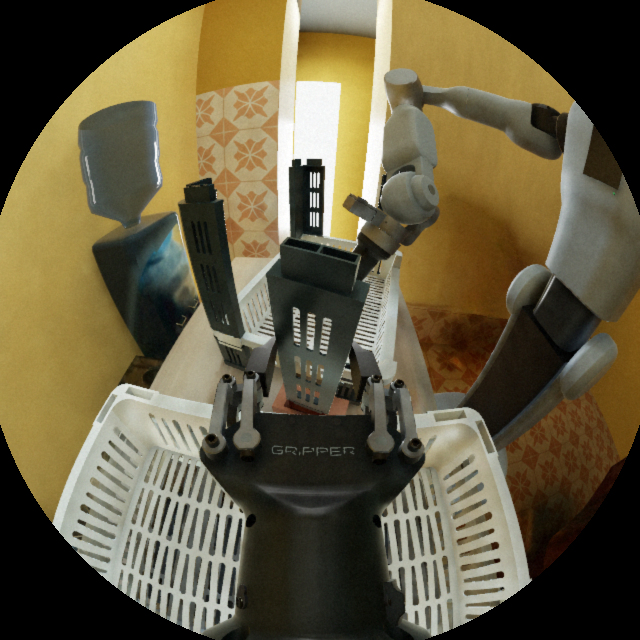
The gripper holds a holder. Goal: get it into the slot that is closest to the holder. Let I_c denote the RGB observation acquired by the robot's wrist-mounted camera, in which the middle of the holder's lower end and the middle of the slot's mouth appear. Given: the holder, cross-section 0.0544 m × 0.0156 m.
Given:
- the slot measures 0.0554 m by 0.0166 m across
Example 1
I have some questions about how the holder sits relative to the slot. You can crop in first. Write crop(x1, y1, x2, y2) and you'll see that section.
crop(190, 300, 390, 500)
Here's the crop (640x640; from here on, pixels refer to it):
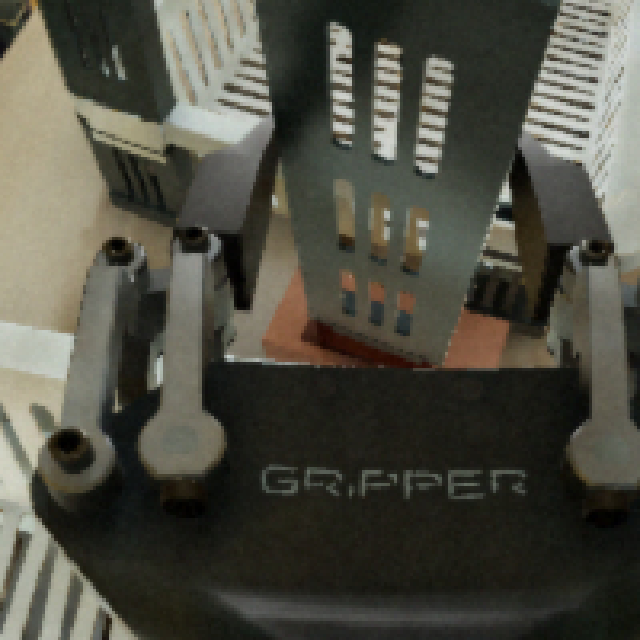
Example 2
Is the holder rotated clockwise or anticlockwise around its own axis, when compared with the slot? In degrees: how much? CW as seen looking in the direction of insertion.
2 degrees clockwise
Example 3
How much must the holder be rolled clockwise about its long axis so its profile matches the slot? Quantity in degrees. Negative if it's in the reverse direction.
-2
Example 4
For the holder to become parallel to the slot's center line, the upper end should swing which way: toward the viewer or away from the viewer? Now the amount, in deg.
10 degrees away
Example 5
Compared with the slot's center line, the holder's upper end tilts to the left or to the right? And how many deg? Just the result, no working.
1 degree right
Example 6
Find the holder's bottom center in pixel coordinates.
(380, 338)
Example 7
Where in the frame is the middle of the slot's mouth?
(369, 344)
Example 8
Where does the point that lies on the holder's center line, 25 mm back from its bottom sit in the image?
(381, 319)
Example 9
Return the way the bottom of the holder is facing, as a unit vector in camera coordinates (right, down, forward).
[-0.06, 0.63, 0.78]
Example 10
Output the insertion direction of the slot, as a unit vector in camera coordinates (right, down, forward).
[-0.05, 0.75, 0.66]
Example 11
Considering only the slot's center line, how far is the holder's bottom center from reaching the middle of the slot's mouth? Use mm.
Hard to tell from this far: roughly 0 to 22 mm. A closer look would settle it.
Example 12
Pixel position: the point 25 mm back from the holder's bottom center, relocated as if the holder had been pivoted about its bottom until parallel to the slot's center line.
(381, 308)
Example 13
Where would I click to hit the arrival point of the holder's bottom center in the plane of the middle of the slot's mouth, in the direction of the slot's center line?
(380, 345)
